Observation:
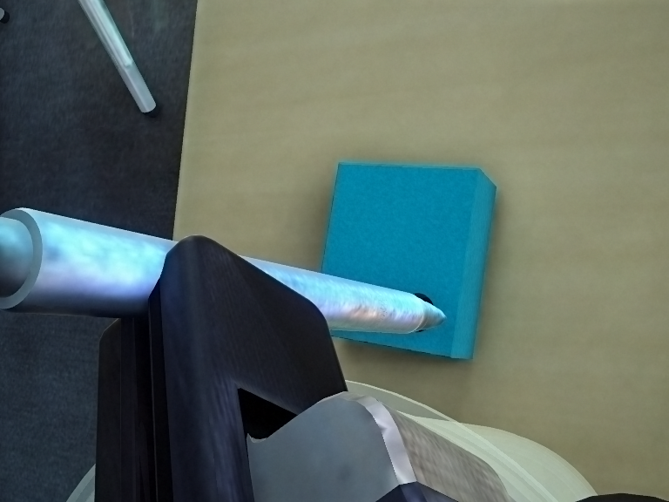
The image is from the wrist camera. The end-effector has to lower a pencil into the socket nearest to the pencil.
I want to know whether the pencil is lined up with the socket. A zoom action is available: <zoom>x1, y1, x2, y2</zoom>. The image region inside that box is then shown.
<zoom>350, 220, 520, 390</zoom>
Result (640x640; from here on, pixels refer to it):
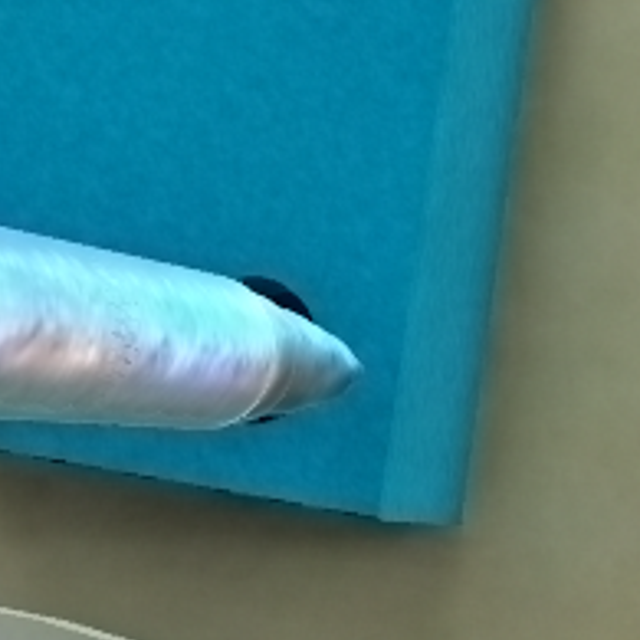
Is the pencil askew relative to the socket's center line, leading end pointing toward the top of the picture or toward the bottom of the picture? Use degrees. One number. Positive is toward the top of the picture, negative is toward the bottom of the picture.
1
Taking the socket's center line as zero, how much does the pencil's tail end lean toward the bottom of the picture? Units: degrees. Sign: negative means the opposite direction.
1
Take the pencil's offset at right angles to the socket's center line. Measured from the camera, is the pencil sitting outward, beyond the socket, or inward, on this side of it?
Inward
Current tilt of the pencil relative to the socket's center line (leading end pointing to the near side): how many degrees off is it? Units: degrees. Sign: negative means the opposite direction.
-1
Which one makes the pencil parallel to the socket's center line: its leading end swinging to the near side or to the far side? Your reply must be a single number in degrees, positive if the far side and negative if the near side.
-1
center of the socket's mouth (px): (248, 350)
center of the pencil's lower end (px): (357, 373)
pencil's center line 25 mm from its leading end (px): (239, 352)
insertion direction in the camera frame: [0.44, 0.16, 0.88]
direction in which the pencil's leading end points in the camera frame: [0.43, 0.14, 0.89]
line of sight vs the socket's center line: 20°
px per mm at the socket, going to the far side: 13.3
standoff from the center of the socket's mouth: 1 mm
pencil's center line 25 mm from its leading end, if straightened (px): (235, 345)
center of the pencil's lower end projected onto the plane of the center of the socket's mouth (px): (363, 374)
